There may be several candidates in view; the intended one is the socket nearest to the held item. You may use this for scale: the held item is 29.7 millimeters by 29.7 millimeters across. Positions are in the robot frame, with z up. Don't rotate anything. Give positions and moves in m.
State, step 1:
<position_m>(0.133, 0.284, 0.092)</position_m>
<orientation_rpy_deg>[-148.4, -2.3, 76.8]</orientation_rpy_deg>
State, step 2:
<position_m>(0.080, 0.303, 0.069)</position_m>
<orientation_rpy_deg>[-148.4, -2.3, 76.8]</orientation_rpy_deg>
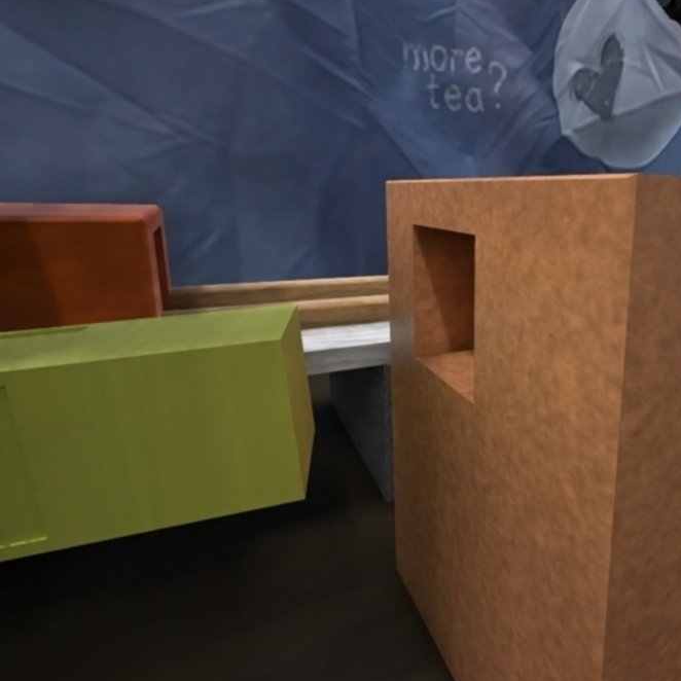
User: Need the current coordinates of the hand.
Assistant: (0.080, 0.303, 0.069)
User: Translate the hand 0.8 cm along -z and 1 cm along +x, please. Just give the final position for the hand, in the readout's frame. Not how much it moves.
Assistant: (0.090, 0.303, 0.061)
